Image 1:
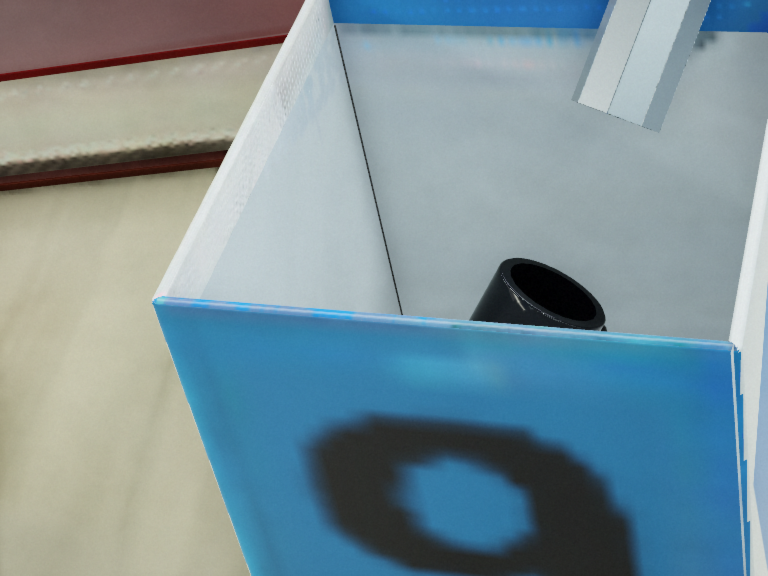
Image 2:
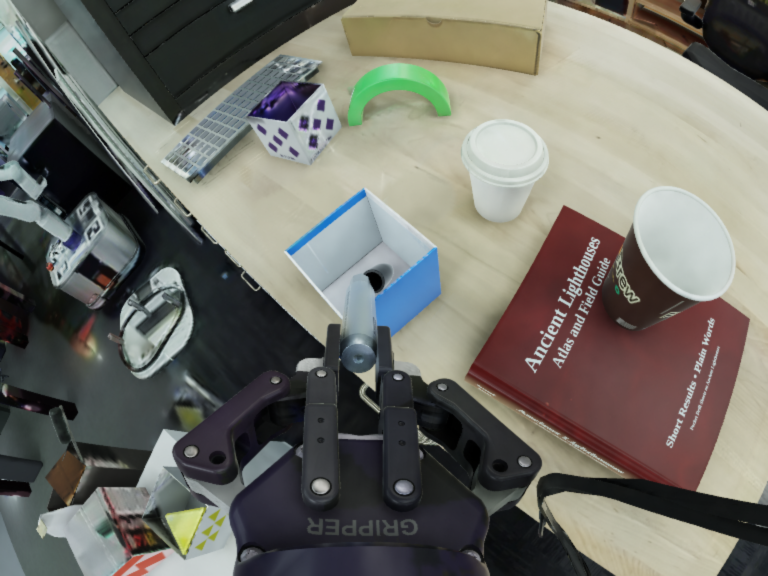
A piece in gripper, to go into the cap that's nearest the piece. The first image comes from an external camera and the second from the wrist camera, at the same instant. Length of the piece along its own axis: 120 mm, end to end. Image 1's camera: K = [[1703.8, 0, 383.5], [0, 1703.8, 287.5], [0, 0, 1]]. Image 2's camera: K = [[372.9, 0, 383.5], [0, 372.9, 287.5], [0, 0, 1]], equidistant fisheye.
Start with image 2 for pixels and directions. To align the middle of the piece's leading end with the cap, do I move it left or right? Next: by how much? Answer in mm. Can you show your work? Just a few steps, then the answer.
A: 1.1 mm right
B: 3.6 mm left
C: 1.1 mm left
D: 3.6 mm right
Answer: Leading end at (360, 283), cap at (372, 281)
Gap along the axis ≈ 36.0 mm
Pushed straight in, it lands at (373, 273)
Its miss has a component of 1.2 px right
Scale that way ≈ 1.08 px/mm
Offset = 1.2 / 1.08 = 1.1 mm
So: C

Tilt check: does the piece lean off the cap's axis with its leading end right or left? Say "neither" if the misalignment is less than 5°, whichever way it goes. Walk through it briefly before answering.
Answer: Leading end at (360, 283)
50 mm back along its center line: (359, 307)
If it were straight, that would be at (335, 300)
The difference has a component of 21.9 px right
At about 1.4 px/mm, that's 21.9 / 1.4 = 15.6 mm
Its rear end leans asin(15.6 / 50) = 18° that way, so its leading end points left
So: left

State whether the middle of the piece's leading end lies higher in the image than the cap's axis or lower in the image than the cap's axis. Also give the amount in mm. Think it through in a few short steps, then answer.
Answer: Leading end at (360, 283), cap at (372, 281)
Gap along the axis ≈ 36.0 mm
Pushed straight in, it lands at (373, 273)
Its miss has a component of 8.3 px up in the image
Scale that way ≈ 1.1 px/mm
Offset = 8.3 / 1.1 = 7.5 mm
So: 7.5 mm higher

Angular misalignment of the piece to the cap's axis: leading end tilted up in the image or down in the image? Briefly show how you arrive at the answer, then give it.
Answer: Leading end at (360, 283)
50 mm back along its center line: (359, 307)
If it were straight, that would be at (335, 300)
The difference has a component of 6.2 px down in the image
At about 1.43 px/mm, that's 6.2 / 1.43 = 4.3 mm
Its rear end leans asin(4.3 / 50) = 5° that way, so its leading end points up in the image
So: up

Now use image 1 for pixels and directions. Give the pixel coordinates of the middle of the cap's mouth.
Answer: (553, 291)

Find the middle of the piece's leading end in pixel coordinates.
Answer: (614, 116)

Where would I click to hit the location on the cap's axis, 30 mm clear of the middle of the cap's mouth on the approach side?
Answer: (632, 156)

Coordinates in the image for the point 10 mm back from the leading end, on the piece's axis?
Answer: (635, 61)

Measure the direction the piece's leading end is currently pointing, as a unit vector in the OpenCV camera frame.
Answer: [-0.35, 0.93, 0.13]

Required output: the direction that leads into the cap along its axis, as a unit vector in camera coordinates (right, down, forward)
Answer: [-0.42, 0.80, 0.42]

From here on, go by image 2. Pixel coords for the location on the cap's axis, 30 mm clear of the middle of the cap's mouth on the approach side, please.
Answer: (361, 290)

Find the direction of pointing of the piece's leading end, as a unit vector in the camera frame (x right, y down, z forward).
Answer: [-0.05, -0.34, 0.94]

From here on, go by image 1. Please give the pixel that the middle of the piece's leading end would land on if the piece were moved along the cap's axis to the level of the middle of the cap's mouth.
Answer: (519, 283)
